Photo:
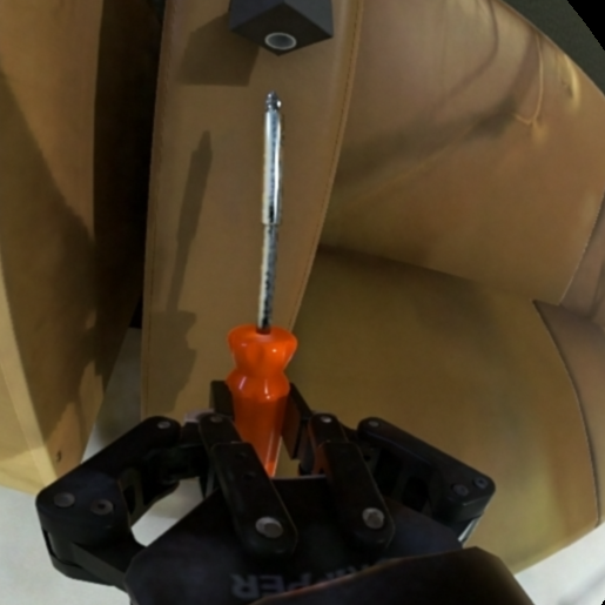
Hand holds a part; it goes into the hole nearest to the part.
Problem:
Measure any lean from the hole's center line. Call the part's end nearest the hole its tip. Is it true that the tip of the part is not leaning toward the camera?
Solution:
No
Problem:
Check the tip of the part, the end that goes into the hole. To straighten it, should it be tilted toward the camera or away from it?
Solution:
Away from it
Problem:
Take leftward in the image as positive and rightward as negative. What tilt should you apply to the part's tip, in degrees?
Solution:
-3°
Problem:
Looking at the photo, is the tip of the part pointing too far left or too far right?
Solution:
It's pointing too far left.
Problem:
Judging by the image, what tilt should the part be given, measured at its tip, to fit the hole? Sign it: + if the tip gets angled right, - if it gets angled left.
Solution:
3°
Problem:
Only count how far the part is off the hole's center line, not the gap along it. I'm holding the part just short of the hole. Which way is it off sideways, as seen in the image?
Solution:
Left.
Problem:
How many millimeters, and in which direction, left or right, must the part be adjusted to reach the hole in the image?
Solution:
2.7 mm, right
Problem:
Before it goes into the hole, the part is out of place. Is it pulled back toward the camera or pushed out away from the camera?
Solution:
Pushed out
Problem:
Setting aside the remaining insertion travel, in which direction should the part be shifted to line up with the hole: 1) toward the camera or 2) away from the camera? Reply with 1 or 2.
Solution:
1
